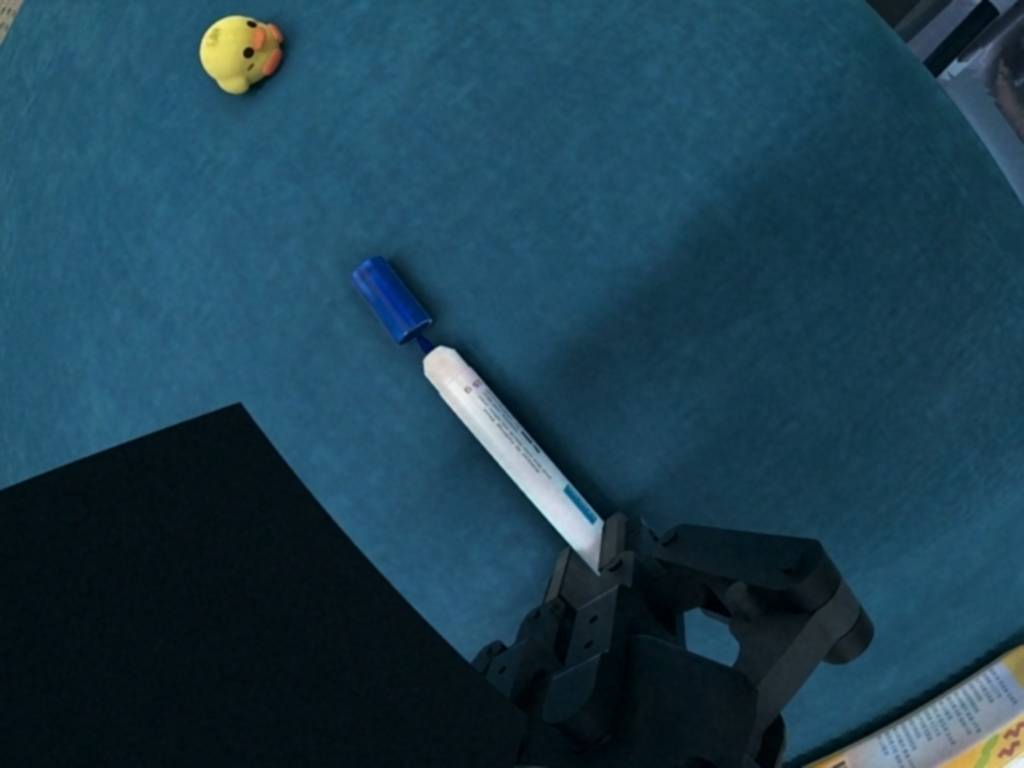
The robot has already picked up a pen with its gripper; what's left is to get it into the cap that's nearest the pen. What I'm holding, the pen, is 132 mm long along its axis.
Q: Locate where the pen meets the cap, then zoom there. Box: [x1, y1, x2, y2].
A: [350, 290, 470, 410]
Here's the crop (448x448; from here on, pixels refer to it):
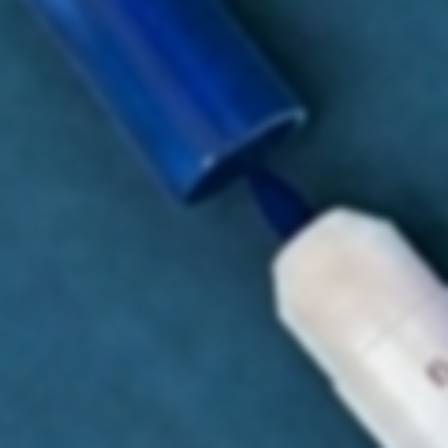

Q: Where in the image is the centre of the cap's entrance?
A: [241, 161]

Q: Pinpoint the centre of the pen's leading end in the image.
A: [252, 171]

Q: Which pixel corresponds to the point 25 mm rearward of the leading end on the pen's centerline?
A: [426, 377]

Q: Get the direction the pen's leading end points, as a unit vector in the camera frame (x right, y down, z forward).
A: [-0.65, -0.76, 0.02]

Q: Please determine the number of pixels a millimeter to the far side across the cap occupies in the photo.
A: 2.0

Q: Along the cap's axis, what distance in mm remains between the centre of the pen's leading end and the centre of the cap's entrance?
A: 2 mm

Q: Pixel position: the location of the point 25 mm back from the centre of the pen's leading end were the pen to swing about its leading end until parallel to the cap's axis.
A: [415, 386]

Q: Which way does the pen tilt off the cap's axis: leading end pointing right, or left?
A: left

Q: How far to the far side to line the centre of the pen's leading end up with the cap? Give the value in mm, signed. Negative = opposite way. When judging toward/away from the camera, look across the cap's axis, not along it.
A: 2

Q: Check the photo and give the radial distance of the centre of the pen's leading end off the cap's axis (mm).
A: 2 mm
